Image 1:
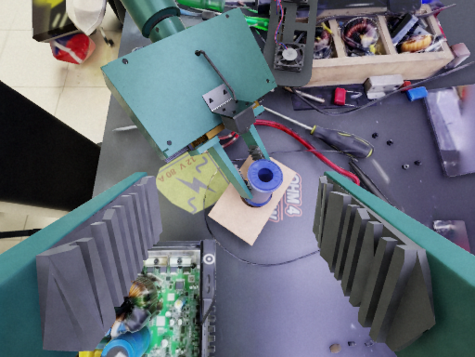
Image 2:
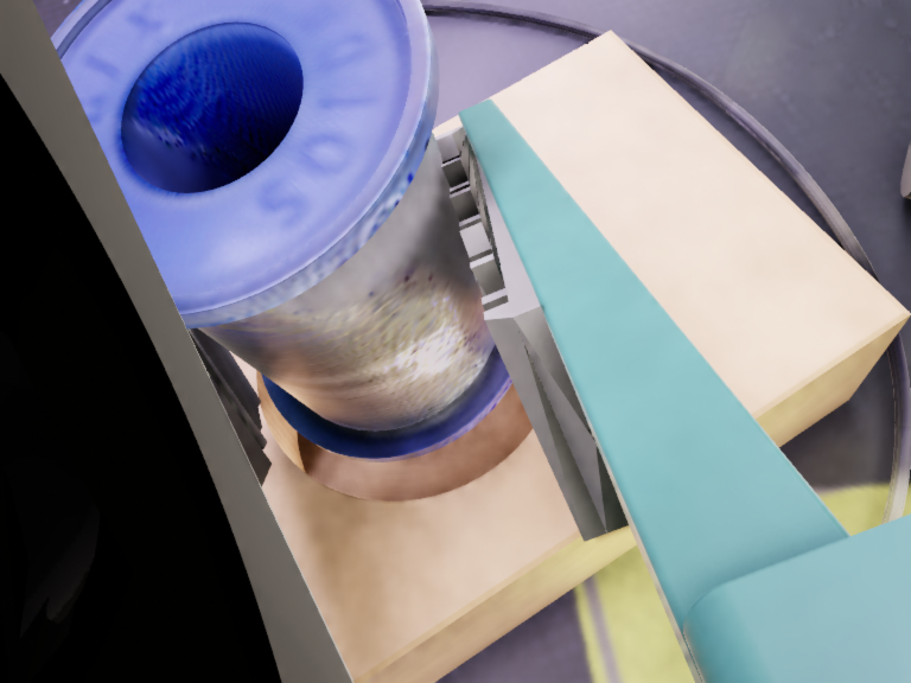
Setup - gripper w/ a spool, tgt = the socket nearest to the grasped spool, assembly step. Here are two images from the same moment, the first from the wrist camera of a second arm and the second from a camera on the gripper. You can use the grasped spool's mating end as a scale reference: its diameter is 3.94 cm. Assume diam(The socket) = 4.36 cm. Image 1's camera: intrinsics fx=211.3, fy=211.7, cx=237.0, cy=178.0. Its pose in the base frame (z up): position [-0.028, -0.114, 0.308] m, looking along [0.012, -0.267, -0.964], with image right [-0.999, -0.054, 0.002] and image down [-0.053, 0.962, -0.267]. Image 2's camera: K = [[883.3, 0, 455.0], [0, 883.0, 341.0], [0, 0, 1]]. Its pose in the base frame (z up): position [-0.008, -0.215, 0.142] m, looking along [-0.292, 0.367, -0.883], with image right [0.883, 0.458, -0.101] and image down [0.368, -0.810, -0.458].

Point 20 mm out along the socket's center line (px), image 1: [256, 188]
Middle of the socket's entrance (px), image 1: [255, 191]
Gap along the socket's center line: 4.4 mm
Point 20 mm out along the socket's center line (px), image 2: [380, 280]
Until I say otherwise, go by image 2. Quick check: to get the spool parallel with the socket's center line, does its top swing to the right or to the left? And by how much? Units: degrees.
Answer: Right, 10 deg
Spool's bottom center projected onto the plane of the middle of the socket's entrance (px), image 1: [256, 192]
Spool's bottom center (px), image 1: [257, 192]
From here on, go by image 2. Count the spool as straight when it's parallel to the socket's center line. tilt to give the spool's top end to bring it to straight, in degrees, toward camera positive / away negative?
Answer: -3°
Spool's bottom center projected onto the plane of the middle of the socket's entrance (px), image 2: [398, 338]
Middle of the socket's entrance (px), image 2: [405, 353]
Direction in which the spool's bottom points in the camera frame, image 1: [-0.09, 0.41, 0.91]
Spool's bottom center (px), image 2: [393, 324]
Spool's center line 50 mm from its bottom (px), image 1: [265, 176]
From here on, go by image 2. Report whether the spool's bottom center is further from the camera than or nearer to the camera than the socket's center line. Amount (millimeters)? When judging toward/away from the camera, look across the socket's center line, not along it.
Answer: Further, 2.7 mm
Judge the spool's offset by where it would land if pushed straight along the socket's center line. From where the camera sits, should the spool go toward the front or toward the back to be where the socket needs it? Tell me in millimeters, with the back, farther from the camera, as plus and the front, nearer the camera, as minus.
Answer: -2.7 mm
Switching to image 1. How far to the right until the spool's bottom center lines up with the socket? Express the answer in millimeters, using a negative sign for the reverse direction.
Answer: -2.0
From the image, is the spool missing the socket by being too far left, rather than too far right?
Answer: No
